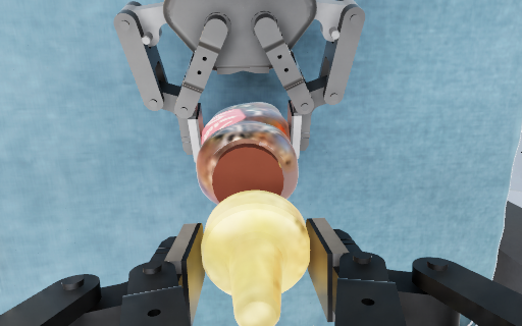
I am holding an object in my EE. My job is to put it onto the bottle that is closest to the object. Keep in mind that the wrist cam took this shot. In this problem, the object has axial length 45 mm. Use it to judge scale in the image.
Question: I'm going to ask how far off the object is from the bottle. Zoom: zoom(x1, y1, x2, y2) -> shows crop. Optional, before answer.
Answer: zoom(140, 86, 380, 326)
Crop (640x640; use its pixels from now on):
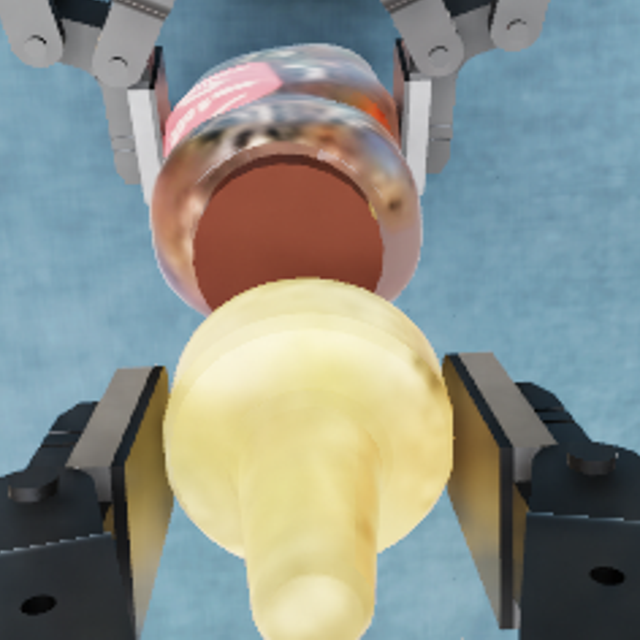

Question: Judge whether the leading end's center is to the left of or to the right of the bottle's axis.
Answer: right

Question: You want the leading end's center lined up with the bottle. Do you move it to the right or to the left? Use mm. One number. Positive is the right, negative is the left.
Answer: -1.8

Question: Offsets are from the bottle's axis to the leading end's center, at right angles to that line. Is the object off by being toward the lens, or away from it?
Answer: Away from the lens, 9.9 mm.

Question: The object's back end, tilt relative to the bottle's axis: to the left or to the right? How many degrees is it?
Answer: 1 deg left
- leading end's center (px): [307, 402]
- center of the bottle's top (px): [288, 257]
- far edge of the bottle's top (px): [293, 346]
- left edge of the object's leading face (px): [171, 410]
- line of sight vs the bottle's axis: 19 deg
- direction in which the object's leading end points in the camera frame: [-0.03, -0.29, 0.96]
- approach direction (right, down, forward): [-0.05, -0.27, 0.96]
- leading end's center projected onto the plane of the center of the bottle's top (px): [300, 305]
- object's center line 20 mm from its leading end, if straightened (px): [312, 471]
